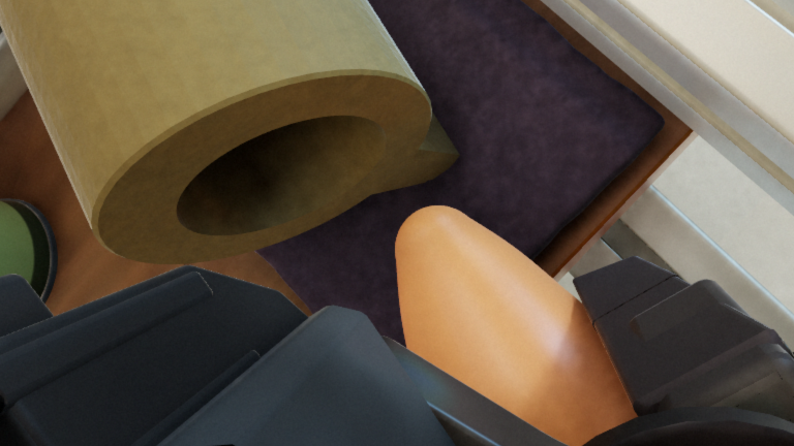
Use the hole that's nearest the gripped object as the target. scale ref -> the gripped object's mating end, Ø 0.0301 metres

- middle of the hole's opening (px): [292, 179]
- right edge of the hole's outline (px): [385, 134]
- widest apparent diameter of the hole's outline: 224 px
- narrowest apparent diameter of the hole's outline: 91 px
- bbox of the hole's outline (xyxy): [176, 115, 385, 235]
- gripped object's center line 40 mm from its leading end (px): [542, 415]
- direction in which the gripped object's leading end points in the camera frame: [-0.55, -0.82, 0.17]
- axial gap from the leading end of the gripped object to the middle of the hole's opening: 16.4 mm
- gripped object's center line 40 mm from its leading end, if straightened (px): [539, 418]
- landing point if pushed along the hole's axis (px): [372, 137]
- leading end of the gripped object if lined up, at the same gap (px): [336, 258]

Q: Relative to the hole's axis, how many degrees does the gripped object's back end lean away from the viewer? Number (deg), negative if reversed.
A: 1

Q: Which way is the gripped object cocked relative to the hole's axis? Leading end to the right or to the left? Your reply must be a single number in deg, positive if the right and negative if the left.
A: -1

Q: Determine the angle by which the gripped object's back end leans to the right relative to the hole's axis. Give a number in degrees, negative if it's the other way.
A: 1

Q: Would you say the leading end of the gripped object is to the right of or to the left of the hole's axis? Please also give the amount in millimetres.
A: right, 15.4 mm

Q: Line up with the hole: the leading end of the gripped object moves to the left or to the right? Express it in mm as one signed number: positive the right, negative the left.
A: -15.4
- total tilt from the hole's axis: 1 degree
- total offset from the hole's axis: 15.4 mm
